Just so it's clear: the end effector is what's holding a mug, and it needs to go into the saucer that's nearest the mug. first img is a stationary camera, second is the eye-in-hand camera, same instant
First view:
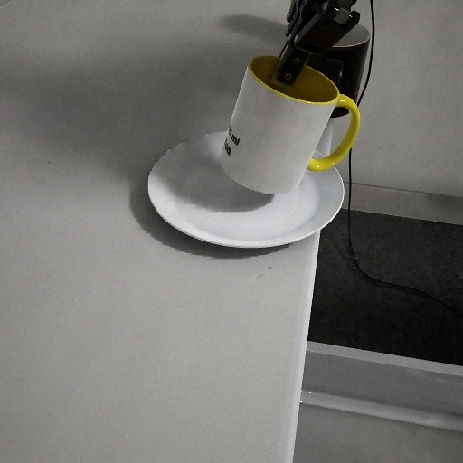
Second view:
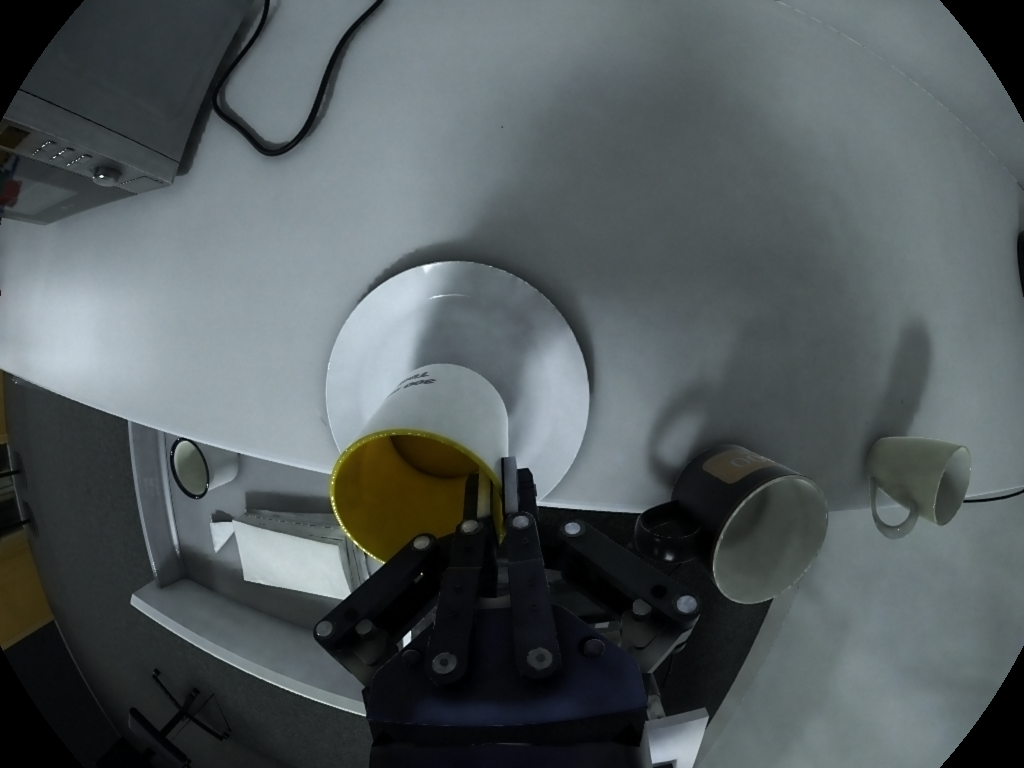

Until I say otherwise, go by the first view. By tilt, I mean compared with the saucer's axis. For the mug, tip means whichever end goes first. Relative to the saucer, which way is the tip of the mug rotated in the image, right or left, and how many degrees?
Left, 15 degrees

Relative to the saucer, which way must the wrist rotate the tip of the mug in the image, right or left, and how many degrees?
Right, 15 degrees

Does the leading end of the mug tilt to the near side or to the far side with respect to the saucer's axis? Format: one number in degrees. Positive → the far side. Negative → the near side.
-2

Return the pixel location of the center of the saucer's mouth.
[246, 180]

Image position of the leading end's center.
[259, 169]

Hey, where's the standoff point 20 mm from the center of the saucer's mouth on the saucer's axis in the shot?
[247, 163]

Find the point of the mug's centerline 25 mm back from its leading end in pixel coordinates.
[268, 147]

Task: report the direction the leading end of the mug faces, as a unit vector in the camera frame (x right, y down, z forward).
[-0.28, 0.74, 0.61]

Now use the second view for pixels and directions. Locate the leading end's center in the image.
[446, 421]

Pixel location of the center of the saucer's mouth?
[450, 400]

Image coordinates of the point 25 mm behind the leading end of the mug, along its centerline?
[440, 439]

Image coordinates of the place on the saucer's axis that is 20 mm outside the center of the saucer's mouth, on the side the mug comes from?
[443, 404]

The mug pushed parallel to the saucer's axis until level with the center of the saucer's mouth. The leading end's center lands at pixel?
[450, 418]

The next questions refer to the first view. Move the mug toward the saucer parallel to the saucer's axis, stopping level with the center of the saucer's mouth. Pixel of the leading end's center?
[258, 181]
